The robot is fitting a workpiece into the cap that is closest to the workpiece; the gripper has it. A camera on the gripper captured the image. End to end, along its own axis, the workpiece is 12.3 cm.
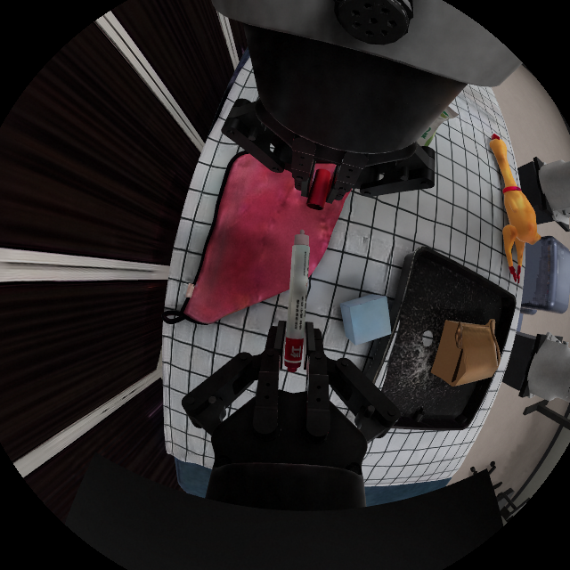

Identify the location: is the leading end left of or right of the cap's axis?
left
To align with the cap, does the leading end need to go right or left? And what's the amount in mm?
right, 6 mm
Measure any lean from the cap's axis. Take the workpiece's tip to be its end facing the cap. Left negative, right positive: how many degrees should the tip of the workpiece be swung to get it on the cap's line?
11°
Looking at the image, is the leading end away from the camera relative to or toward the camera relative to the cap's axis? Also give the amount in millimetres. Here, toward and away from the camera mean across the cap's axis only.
Unclear from this view: probably between 10 mm toward and 2 mm away. I'd look again from closer, or from another side.
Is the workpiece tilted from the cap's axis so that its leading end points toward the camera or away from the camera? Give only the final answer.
away
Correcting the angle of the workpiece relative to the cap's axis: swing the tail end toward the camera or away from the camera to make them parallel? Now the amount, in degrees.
away, 5°
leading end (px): (302, 229)
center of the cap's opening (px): (314, 206)
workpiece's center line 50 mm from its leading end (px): (298, 287)
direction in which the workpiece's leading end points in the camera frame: [0.07, -1.00, 0.04]
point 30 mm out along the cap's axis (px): (306, 238)
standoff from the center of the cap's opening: 23 mm
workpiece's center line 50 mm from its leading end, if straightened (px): (287, 285)
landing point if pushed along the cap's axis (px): (308, 205)
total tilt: 12°
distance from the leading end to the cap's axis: 6 mm
